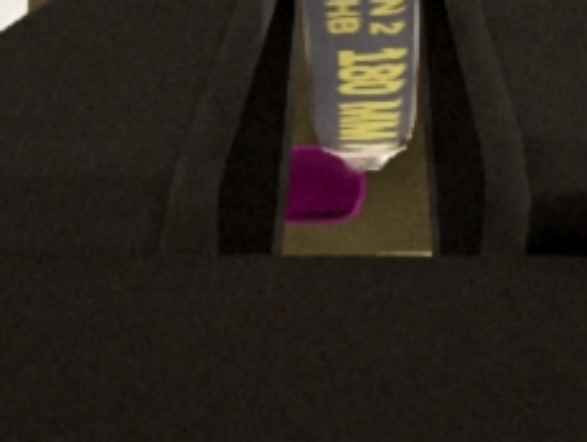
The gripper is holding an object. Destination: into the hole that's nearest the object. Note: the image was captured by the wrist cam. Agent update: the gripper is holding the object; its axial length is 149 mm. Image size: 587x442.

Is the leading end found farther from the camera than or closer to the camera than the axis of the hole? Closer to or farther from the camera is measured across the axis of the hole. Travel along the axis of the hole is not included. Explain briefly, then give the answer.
Leading end at [365, 166], hole at [304, 184]
Gap along the axis ≈ 8.2 mm
Pushed straight in, it lands at [370, 184]
Its miss has a component of 21.3 px closer to the camera
Scale that way ≈ 6.57 px/mm
Offset = 21.3 / 6.57 = 3.2 mm
So: closer

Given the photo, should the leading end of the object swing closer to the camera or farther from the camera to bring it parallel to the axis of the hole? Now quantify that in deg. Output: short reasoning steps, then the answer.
If it were straight, the object would be seen about 19° from end-on
It's seen about 22° from end-on
Its rear end leans 22 - 19 = 3° farther from the camera, so its leading end points closer to the camera
So: farther, 3°

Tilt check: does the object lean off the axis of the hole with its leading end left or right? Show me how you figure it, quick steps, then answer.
Leading end at [365, 166]
30 mm back along its center line: [364, 73]
If it were straight, that would be at [344, 89]
The difference has a component of 24.6 px right
At about 8.23 px/mm, that's 24.6 / 8.23 = 3.0 mm
Its rear end leans asin(3.0 / 30) = 6° that way, so its leading end points left
So: left

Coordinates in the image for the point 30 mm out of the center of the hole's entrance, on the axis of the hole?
[275, 113]
